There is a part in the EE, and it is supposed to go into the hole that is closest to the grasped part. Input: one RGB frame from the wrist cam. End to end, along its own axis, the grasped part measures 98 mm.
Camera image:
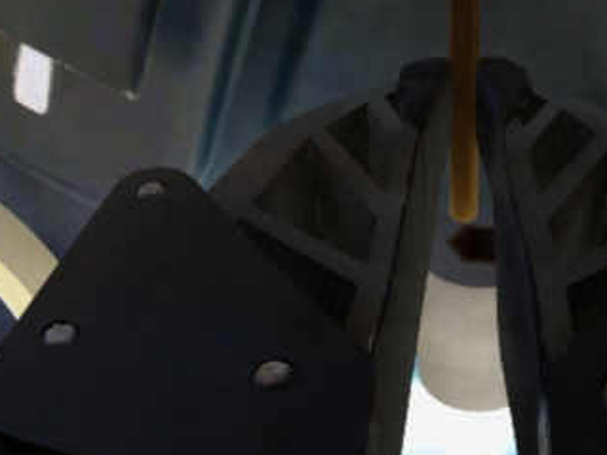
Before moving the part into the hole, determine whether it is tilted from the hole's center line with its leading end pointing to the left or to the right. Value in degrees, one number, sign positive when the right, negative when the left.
0
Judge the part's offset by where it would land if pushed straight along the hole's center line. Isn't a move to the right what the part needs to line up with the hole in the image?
Yes
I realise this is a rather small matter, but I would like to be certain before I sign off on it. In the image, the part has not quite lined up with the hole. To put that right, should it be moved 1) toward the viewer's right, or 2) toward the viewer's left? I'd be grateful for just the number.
1
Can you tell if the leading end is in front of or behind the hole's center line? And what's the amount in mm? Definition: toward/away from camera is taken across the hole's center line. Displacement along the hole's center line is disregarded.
In front, 1.7 mm
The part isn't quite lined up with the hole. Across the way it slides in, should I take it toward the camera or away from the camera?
away
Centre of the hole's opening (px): [482, 244]
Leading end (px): [463, 215]
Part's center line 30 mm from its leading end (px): [464, 63]
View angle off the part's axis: 54°
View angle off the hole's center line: 51°
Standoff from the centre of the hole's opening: 8.1 mm
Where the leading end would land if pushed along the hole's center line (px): [463, 249]
